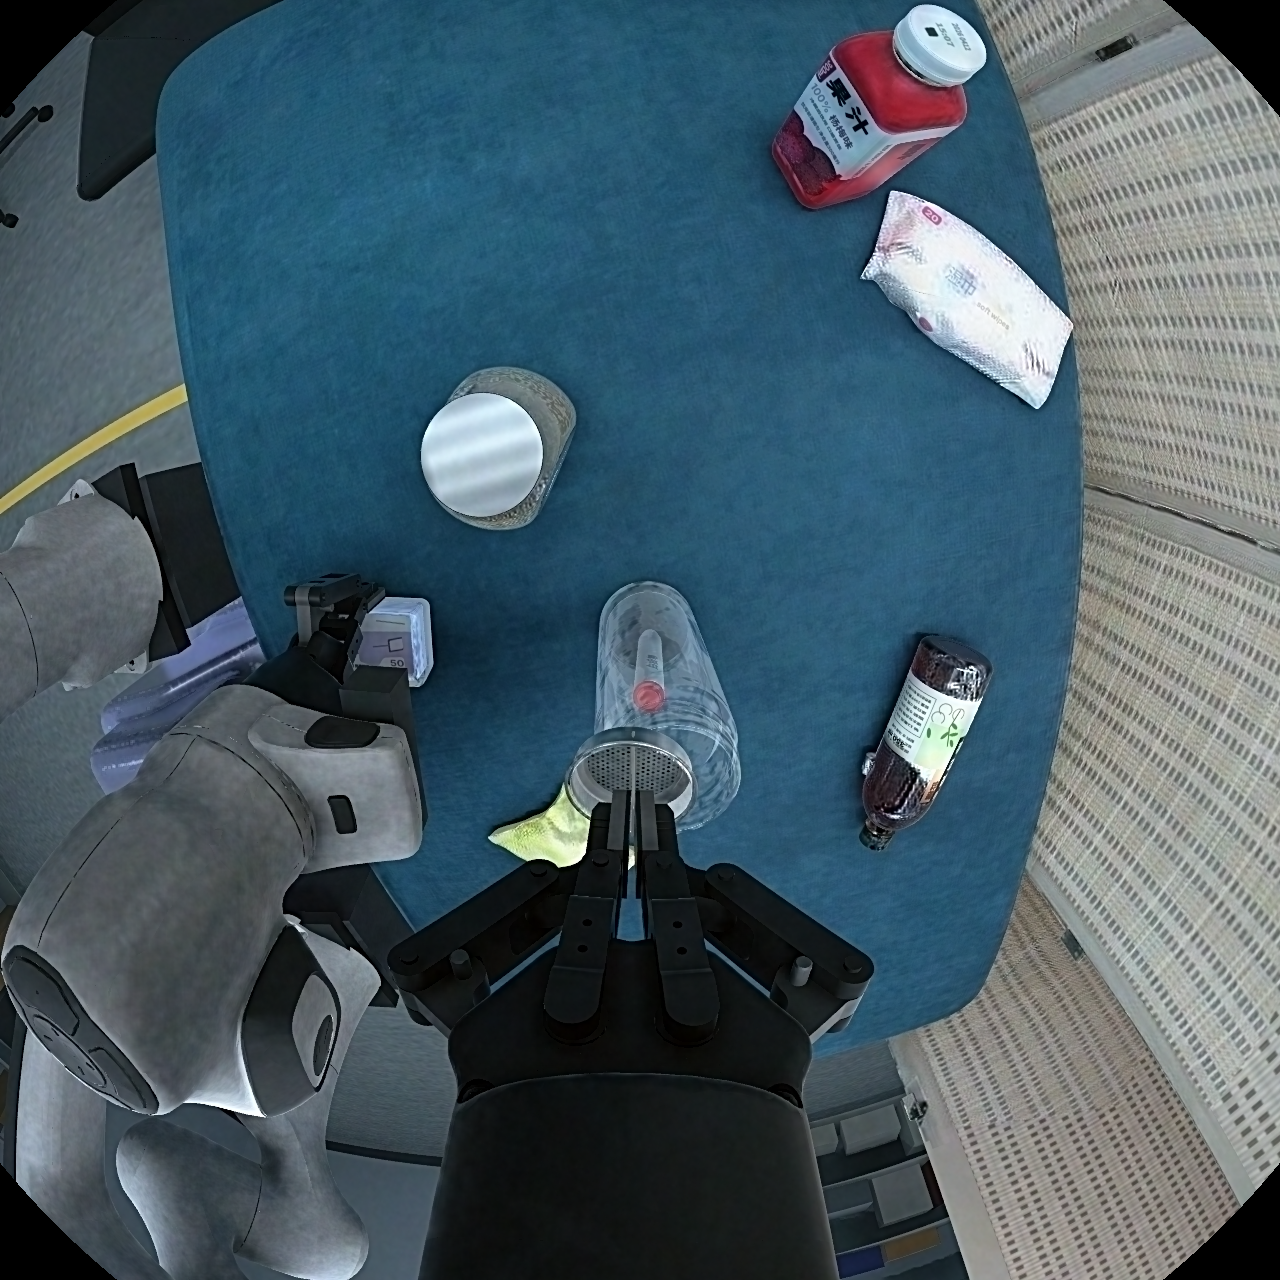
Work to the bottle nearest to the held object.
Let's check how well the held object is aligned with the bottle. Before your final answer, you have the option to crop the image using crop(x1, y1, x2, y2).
crop(510, 540, 850, 880)
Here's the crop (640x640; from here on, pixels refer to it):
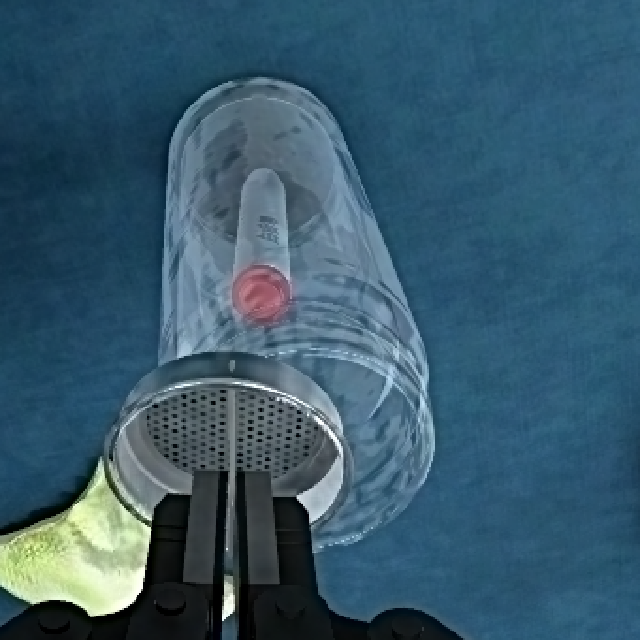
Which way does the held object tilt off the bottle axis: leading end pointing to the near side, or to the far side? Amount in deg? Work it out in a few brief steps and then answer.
If it were straight, the held object would be seen about 35° from end-on
It's seen about 45° from end-on
Its back end leans 45 - 35 = 10° to the far side, so its leading end points to the near side
Final answer: Near side, 10 degrees
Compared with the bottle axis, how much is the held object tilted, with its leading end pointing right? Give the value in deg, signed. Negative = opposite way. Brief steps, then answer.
Leading end at (231, 426)
10 mm back along its center line: (228, 460)
If it were straight, that would be at (233, 454)
The difference has a component of 6.2 px left
At about 4.92 px/mm, that's 6.2 / 4.92 = 1.3 mm
Its back end leans asin(1.3 / 10) = 7° that way, so its leading end points right
Final answer: +7
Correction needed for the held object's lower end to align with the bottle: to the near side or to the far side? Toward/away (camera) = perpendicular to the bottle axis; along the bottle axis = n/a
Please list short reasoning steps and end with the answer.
Leading end at (231, 426), bottle at (305, 458)
Gap along the axis ≈ 6.2 mm
Pushed straight in, it lands at (230, 409)
Its miss has a component of 56.8 px to the near side
Scale that way ≈ 3.66 px/mm
Offset = 56.8 / 3.66 = 15.5 mm
Final answer: Far side
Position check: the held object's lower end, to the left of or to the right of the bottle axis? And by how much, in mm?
Left, 14.9 mm
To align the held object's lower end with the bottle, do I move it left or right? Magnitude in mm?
Right, 14.9 mm
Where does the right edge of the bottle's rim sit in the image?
(423, 443)
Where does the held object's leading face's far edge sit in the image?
(243, 495)
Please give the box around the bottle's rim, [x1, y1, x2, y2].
[184, 358, 422, 547]
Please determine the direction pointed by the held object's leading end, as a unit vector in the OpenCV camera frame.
[0.06, -0.53, 0.85]
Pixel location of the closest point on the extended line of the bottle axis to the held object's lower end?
(307, 475)
